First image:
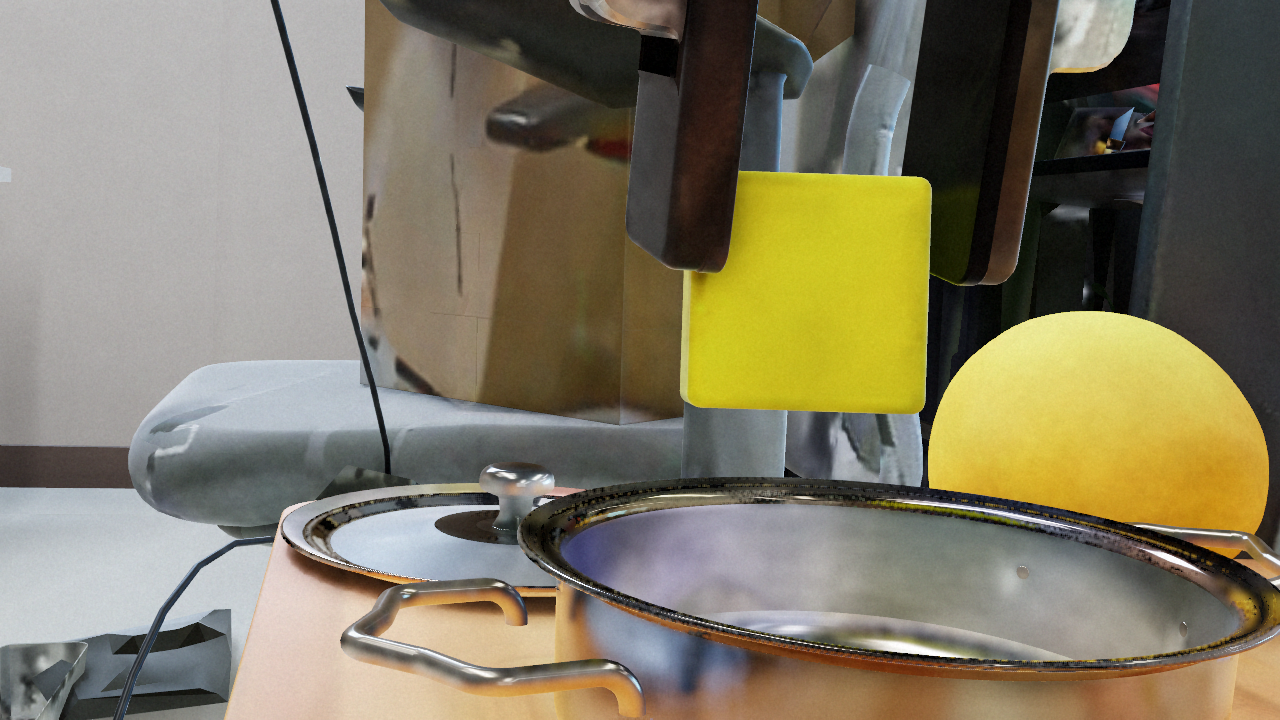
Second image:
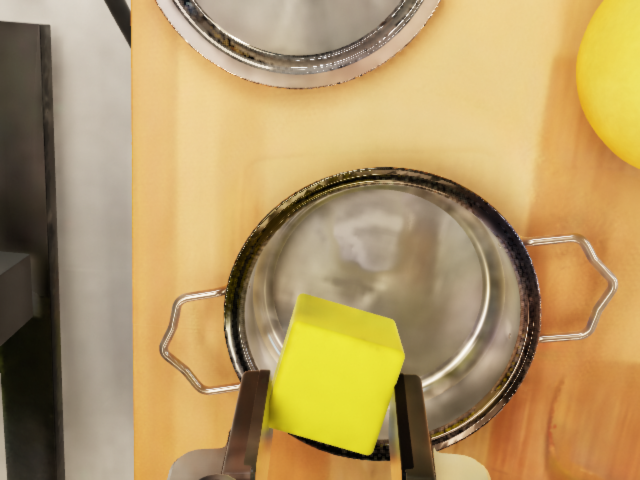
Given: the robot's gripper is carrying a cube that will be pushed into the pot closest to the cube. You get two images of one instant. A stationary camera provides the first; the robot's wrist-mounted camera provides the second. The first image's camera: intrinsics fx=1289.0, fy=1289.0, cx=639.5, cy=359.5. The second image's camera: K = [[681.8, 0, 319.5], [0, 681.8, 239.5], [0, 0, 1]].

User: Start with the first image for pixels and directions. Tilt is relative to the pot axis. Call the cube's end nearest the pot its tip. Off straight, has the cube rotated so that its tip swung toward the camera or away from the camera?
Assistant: Toward the camera

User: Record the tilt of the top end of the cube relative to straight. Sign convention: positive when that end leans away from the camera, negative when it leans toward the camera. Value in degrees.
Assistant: 5°

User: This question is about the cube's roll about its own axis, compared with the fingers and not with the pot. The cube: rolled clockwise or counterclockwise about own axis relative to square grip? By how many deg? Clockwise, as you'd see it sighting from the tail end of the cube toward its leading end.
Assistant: Clockwise, 16 degrees

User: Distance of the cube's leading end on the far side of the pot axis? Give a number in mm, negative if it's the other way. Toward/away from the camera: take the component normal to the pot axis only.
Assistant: -7.1

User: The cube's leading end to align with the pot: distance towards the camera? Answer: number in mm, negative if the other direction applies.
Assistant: -7.1

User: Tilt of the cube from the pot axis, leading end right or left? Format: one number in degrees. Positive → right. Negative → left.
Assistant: 2

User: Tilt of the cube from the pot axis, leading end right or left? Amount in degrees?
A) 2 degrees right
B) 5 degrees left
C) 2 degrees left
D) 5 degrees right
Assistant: A
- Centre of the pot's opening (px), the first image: (884, 545)
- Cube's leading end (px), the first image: (792, 408)
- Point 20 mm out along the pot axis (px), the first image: (895, 400)
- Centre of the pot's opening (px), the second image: (381, 324)
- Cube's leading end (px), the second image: (333, 351)
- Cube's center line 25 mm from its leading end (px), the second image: (333, 384)
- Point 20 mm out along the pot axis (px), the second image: (386, 352)
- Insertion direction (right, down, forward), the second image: [0.02, -0.28, 0.96]
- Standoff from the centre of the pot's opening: 18.7 mm
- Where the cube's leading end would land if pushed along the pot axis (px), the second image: (333, 325)
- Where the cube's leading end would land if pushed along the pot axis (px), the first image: (783, 546)
